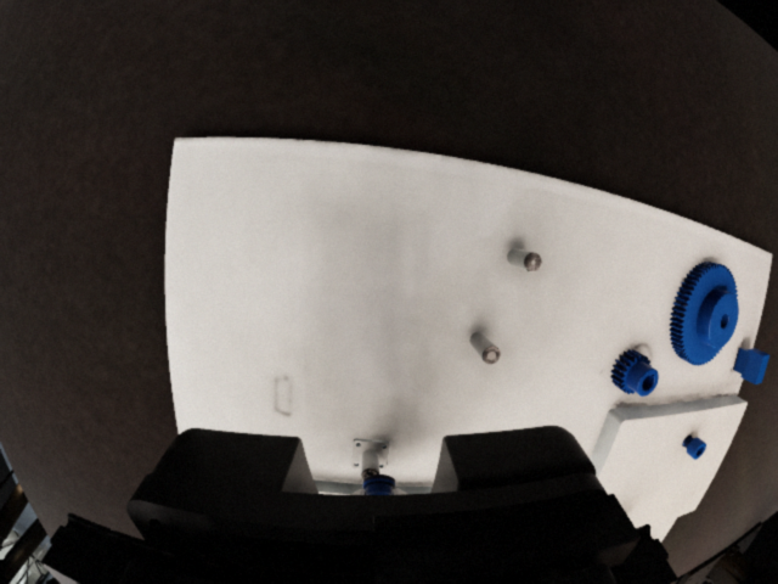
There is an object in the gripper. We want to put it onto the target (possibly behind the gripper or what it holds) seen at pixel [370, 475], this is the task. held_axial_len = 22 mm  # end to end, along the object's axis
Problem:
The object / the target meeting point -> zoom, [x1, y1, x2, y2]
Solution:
[300, 440, 430, 570]
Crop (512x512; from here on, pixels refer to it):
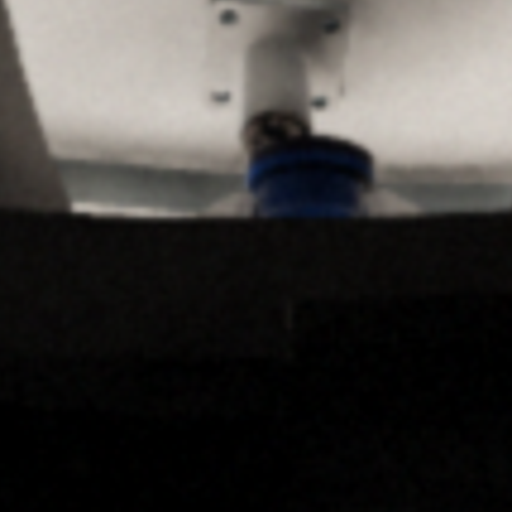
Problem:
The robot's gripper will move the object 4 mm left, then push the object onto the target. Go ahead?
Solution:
No. Swing the object's rear end 23° closer to the camera, pivoting on its leading end. Then make that move, and guide it straight on.
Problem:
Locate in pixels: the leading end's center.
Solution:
(310, 160)
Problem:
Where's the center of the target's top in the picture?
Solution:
(276, 140)
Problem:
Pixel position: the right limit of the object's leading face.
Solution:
(374, 159)
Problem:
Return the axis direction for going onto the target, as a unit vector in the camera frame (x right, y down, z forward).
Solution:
[-0.06, -0.20, 0.98]
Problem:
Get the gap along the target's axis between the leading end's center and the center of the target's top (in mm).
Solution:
4 mm
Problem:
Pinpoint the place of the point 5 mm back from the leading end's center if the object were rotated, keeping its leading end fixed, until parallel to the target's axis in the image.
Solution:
(312, 189)
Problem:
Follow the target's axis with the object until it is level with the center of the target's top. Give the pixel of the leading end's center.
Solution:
(309, 140)
